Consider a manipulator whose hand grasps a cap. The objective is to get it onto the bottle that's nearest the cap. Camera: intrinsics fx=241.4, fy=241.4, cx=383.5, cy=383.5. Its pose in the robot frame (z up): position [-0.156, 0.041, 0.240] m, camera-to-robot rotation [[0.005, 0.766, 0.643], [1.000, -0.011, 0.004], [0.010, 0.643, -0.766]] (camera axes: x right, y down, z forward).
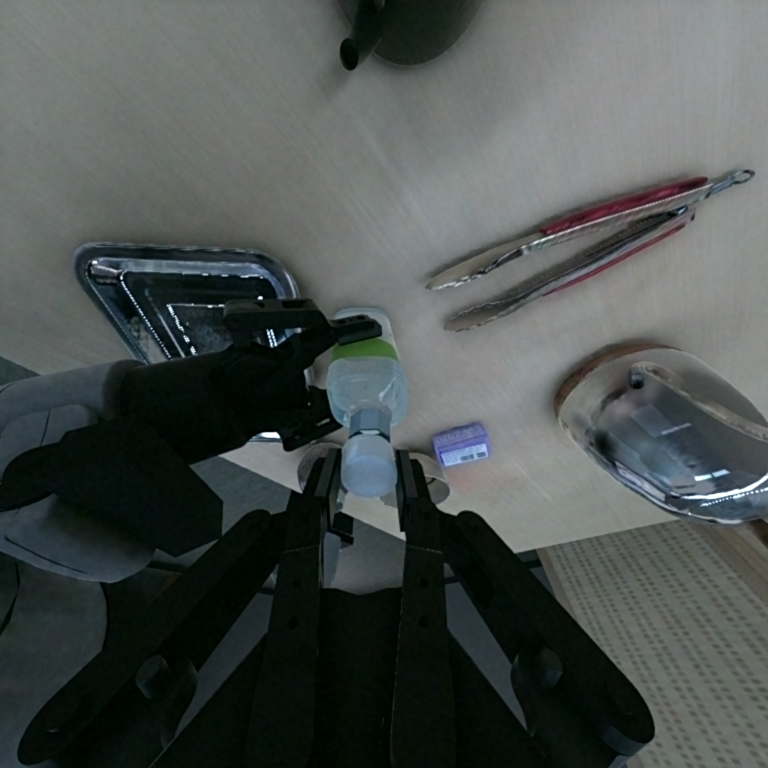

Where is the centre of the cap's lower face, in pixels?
(367, 454)
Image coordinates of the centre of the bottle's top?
(369, 442)
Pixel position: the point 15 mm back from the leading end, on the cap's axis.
(366, 472)
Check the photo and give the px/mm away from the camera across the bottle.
1.0
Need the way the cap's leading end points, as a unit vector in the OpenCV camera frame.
[-0.02, -0.43, 0.90]
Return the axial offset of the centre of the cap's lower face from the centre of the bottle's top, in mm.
5.7
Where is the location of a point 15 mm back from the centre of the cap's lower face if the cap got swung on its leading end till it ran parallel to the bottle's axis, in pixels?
(366, 476)
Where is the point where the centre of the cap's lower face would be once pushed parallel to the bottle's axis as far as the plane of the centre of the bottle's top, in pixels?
(368, 446)
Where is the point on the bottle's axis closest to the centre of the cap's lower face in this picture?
(369, 449)
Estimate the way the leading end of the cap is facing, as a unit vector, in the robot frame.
[0.26, -0.01, -0.97]
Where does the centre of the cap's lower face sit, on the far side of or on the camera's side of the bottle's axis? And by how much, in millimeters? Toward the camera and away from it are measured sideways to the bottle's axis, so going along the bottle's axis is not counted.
4.7 mm to the far side
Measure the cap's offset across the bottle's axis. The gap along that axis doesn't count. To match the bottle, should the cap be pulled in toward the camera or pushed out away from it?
Pulled in
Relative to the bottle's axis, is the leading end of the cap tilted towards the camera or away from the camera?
away
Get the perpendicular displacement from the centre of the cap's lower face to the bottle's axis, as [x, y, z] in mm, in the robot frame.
[-4.7, 1.1, 0.0]
